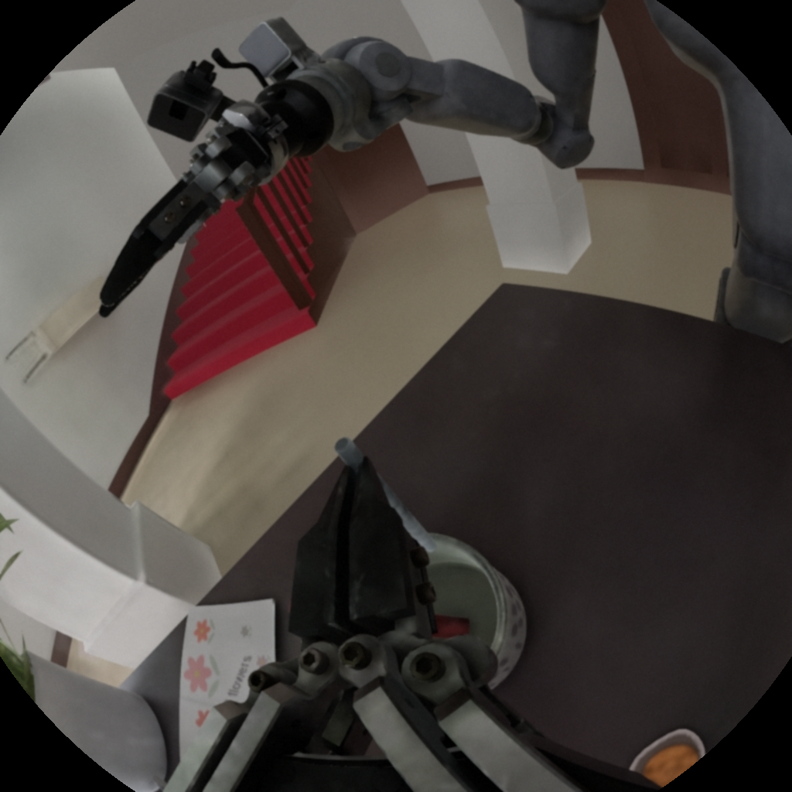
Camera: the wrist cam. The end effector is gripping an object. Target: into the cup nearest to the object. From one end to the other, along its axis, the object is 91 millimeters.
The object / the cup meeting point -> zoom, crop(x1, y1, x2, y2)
crop(260, 290, 740, 770)
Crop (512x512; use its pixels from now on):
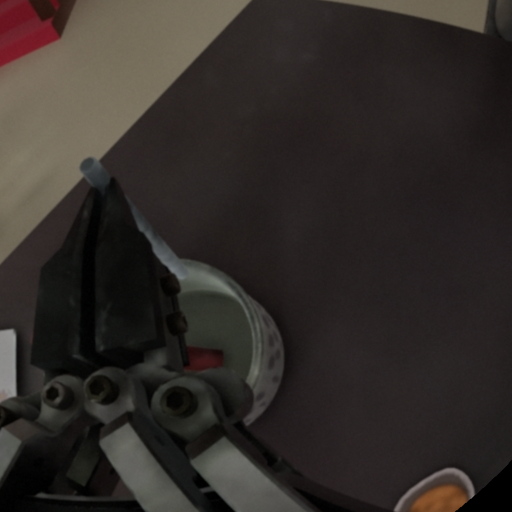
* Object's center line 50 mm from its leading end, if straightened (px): (143, 231)
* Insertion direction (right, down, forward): [0.38, 0.68, 0.63]
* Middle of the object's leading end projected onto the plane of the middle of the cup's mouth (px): (185, 276)
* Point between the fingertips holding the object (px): (107, 178)

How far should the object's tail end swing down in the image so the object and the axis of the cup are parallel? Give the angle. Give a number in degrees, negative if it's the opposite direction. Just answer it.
2

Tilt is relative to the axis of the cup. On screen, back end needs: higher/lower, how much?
Lower, 2°
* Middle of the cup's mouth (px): (158, 349)

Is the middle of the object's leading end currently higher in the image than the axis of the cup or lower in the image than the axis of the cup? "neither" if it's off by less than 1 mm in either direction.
Higher
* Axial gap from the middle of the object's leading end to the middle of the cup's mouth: 4 mm
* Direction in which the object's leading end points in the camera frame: [0.39, 0.69, 0.61]
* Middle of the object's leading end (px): (183, 273)

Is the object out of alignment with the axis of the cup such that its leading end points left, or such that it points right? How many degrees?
Right, 1 degree

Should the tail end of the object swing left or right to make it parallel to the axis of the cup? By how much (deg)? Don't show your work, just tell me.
Right, 1 degree
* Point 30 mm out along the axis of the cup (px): (131, 340)
